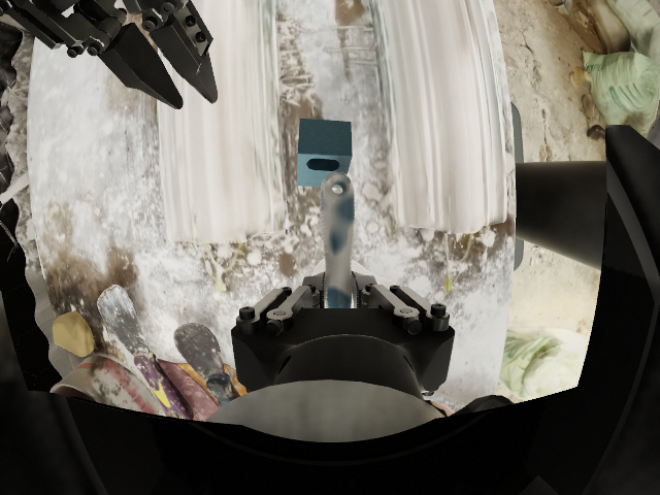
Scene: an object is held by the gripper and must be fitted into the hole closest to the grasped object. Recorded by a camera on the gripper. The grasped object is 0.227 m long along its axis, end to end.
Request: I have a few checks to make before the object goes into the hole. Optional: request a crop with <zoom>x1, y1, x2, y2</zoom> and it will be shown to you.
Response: <zoom>240, 130, 440, 330</zoom>
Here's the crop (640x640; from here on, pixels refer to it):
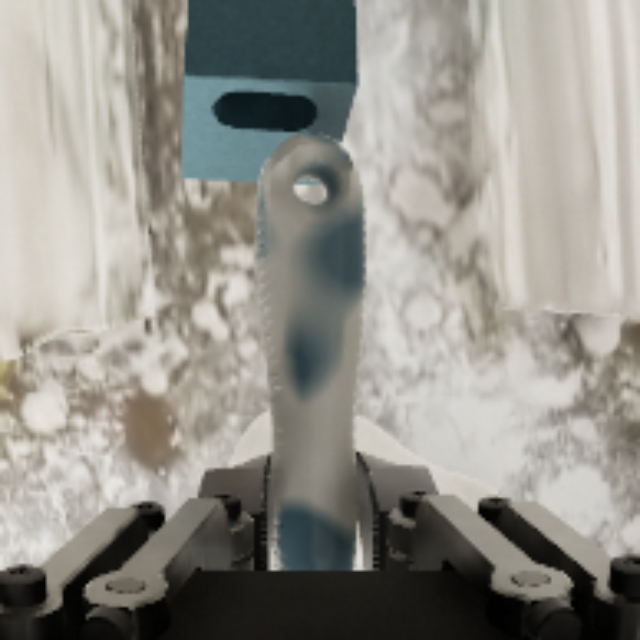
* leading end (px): (310, 137)
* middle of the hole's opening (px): (265, 111)
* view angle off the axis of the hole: 56°
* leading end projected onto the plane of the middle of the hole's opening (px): (309, 105)
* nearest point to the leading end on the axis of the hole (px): (264, 143)
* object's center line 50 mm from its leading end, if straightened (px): (311, 330)
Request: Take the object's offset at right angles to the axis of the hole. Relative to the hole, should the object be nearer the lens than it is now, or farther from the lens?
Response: Farther
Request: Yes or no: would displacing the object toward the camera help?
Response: No
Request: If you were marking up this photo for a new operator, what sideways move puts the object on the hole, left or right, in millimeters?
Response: Left, 11 mm
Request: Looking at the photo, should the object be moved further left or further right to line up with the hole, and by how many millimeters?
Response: Further left, 11 mm
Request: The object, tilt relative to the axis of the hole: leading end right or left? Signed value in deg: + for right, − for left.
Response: -1
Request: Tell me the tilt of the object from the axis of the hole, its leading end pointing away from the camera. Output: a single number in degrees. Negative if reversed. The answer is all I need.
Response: -8
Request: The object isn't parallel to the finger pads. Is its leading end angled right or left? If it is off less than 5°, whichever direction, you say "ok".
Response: ok
